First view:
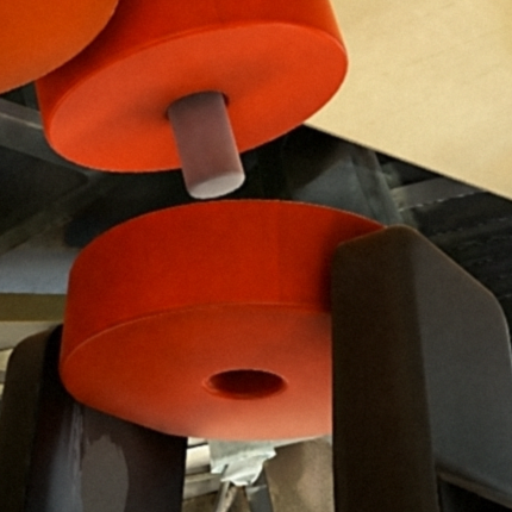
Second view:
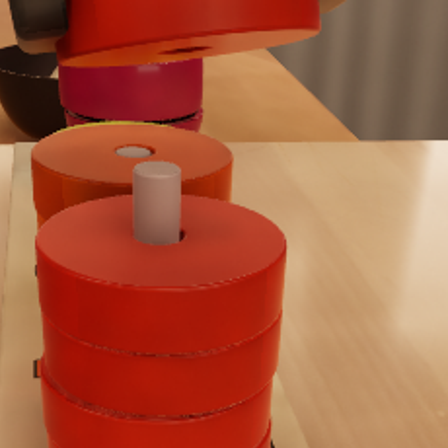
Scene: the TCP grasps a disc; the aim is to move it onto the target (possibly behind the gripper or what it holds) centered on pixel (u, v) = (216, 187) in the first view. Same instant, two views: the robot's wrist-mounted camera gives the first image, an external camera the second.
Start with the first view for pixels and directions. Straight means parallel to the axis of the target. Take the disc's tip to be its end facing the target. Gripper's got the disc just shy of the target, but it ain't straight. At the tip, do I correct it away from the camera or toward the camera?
Toward
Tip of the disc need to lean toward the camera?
Yes
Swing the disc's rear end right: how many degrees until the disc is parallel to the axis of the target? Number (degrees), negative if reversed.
14
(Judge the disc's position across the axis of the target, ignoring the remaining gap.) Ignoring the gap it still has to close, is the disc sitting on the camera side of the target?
Yes
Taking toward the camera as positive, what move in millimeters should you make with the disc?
-8.6 mm
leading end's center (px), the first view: [251, 286]
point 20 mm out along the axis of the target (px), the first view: [261, 356]
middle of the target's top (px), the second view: [156, 167]
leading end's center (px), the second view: [189, 50]
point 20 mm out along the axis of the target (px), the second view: [157, 17]
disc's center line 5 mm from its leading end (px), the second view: [185, 12]
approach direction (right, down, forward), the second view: [-0.04, 0.86, 0.52]
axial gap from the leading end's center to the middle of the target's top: 14.6 mm
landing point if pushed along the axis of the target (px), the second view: [187, 152]
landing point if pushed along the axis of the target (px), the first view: [217, 158]
